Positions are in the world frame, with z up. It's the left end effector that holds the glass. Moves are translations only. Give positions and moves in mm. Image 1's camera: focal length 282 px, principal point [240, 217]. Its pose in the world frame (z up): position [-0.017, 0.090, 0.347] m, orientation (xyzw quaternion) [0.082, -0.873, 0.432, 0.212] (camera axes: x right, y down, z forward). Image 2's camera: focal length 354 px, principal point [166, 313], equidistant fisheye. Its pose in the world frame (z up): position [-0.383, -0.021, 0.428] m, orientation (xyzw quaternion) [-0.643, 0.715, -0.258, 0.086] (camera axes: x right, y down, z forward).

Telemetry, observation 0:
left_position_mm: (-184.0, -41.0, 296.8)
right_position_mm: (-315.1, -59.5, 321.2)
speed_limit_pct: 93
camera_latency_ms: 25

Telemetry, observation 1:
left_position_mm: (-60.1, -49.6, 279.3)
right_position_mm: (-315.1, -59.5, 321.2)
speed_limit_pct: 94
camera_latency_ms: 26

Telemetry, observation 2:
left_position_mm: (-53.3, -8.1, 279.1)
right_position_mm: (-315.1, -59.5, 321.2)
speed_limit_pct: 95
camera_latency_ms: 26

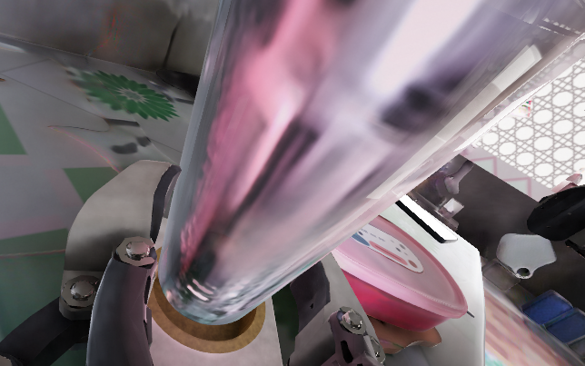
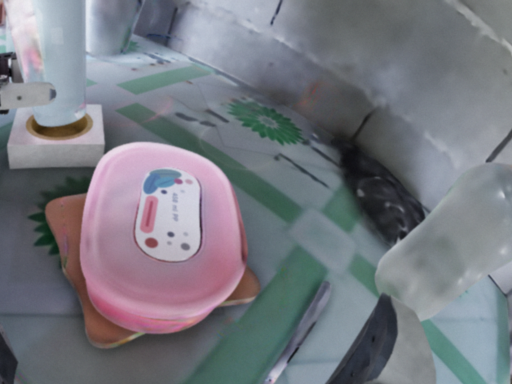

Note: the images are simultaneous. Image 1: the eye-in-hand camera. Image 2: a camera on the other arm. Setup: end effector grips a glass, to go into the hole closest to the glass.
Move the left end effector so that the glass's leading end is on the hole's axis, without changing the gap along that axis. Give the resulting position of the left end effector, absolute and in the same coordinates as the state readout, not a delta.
(-55.8, -6.6, 279.1)

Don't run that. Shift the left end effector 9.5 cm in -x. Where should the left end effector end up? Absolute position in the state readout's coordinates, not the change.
(-148.3, -8.1, 279.1)
